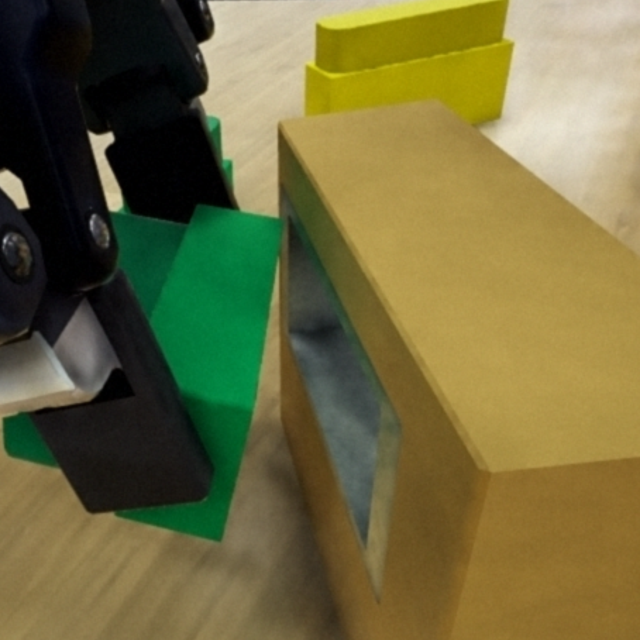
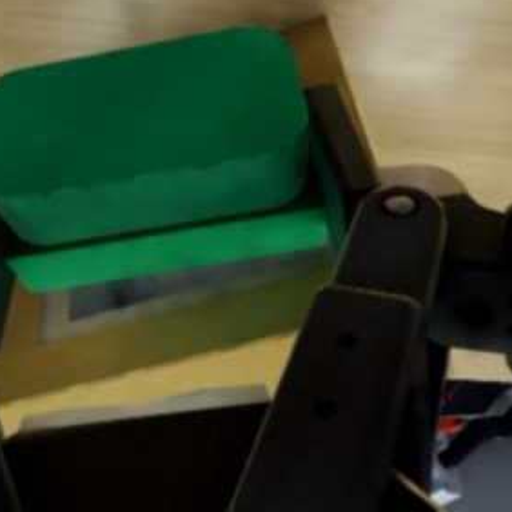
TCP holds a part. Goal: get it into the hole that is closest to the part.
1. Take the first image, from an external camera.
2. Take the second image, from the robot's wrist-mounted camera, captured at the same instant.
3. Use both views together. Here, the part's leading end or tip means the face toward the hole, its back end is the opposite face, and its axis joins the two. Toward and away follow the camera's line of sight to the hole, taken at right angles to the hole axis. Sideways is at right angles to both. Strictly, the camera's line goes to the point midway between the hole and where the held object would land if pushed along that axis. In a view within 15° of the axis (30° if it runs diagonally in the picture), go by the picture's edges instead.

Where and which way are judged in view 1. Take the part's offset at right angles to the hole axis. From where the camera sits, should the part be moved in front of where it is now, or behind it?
behind

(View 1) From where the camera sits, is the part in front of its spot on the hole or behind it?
in front

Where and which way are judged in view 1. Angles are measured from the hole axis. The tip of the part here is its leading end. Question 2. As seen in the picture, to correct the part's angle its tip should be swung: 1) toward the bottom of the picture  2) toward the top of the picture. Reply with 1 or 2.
2

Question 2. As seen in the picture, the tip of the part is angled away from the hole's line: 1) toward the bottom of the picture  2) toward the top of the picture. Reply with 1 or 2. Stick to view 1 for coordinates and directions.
1

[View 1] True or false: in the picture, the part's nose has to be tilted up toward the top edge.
True

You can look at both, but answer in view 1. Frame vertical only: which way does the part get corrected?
Toward the bottom

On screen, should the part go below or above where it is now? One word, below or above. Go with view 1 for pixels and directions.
below

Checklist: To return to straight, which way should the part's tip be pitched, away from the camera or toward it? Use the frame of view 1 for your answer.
The tip should be pitched 4° away from the camera.

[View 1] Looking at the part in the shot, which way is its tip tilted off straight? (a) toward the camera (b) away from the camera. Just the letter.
a

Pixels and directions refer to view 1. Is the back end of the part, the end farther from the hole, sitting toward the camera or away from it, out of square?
Away from it
